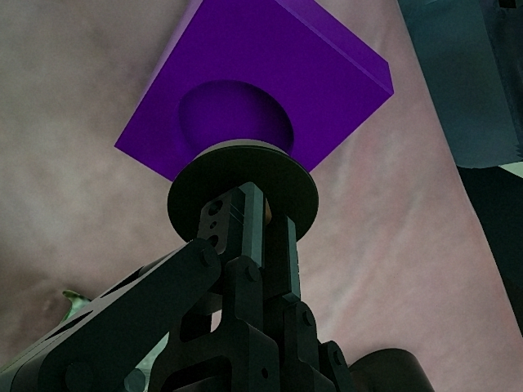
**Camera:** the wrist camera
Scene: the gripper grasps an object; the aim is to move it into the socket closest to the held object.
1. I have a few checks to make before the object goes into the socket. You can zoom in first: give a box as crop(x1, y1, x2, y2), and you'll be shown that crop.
crop(120, 0, 400, 280)
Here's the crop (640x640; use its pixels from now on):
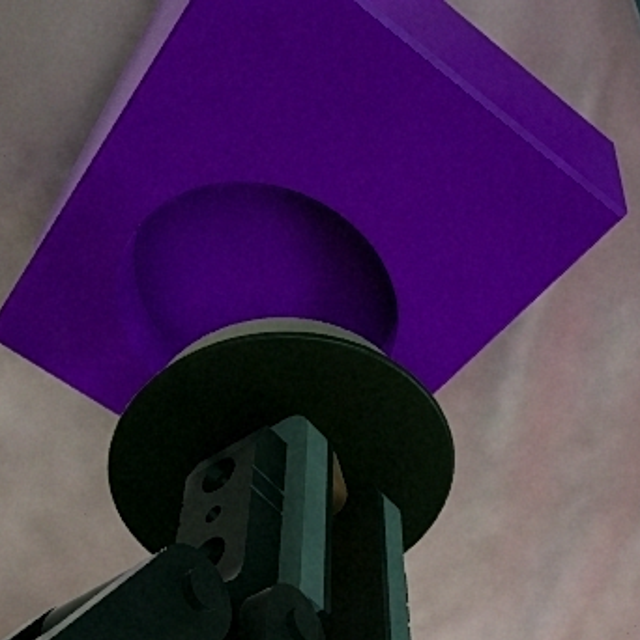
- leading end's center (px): (280, 430)
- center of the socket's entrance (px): (255, 314)
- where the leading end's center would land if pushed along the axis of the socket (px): (310, 317)
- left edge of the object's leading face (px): (144, 406)

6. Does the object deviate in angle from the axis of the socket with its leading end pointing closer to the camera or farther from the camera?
farther

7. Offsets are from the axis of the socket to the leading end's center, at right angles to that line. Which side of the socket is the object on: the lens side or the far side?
the lens side

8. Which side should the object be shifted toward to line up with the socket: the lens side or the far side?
the far side

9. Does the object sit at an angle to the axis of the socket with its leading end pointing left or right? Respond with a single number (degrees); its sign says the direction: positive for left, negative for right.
11
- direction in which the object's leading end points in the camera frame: [-0.07, -0.64, 0.77]
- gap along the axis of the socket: 38.6 mm
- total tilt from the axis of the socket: 11°
